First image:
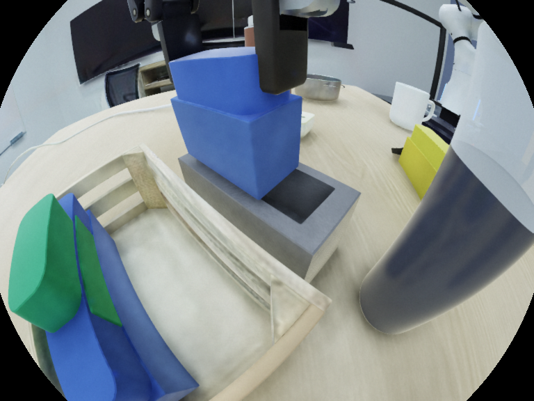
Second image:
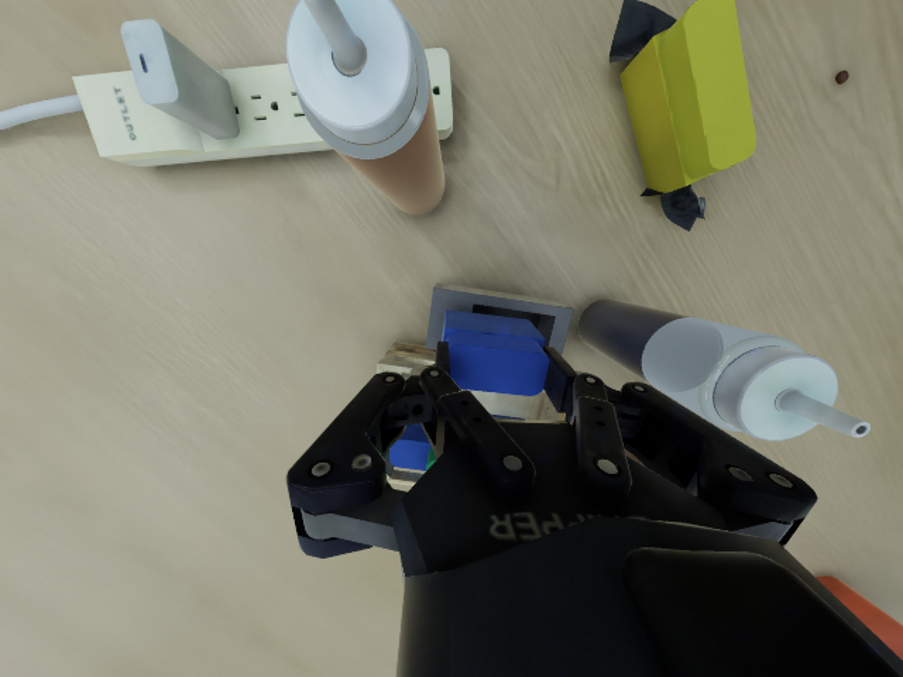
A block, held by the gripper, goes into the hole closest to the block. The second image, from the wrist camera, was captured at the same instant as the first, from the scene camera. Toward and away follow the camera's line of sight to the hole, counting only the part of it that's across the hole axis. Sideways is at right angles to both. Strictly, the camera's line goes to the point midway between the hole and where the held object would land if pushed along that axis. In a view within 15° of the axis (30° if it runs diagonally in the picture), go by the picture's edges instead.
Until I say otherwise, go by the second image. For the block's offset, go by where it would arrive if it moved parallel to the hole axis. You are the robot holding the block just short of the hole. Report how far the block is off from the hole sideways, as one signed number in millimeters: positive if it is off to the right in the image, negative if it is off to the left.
-18.7 mm
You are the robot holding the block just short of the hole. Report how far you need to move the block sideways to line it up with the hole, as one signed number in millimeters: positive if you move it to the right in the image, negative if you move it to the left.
+18.7 mm
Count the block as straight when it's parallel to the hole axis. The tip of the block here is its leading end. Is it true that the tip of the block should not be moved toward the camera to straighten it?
Yes
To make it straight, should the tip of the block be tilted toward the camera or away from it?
The tip should be tilted 7° away from the camera.
